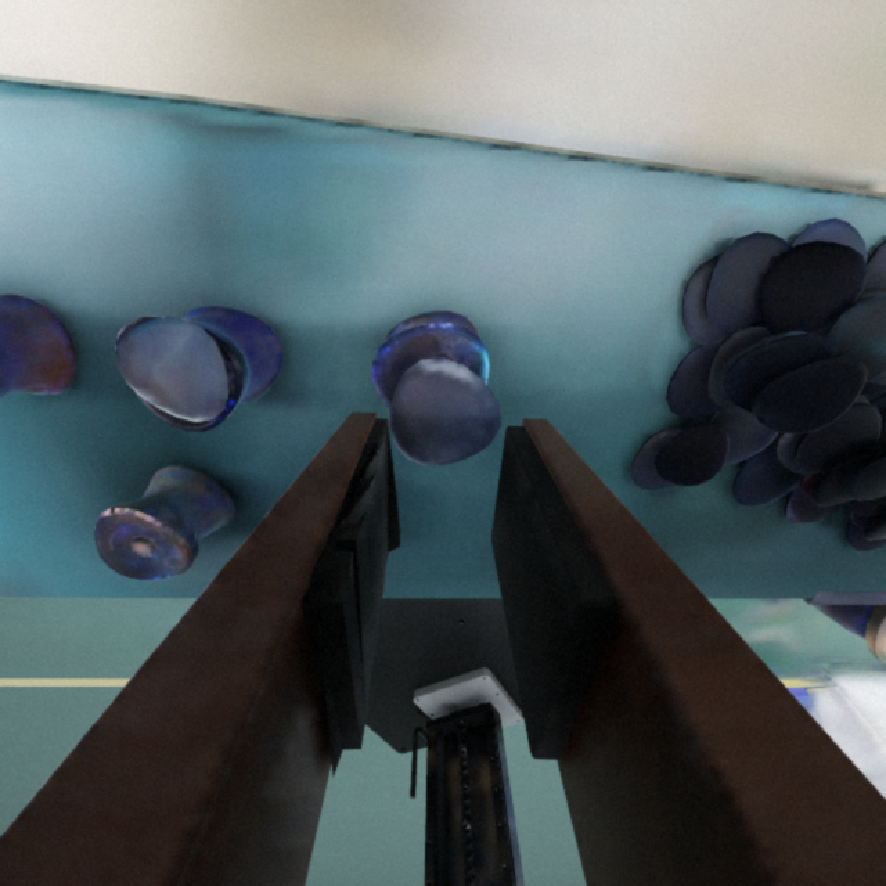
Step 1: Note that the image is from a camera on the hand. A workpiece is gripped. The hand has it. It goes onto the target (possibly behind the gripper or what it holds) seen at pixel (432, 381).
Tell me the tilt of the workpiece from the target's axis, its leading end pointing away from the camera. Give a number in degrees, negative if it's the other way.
4
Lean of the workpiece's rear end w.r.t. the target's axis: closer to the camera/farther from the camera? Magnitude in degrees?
4° closer
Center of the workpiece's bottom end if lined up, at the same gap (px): [431, 394]
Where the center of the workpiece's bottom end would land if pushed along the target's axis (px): [442, 400]
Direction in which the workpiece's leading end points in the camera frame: [-0.02, -0.37, 0.93]
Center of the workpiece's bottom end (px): [443, 414]
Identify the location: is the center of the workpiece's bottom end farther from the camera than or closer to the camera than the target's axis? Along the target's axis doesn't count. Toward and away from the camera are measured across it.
Farther
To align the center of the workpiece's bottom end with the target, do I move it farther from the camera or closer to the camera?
Closer
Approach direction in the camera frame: [-0.02, -0.44, 0.90]
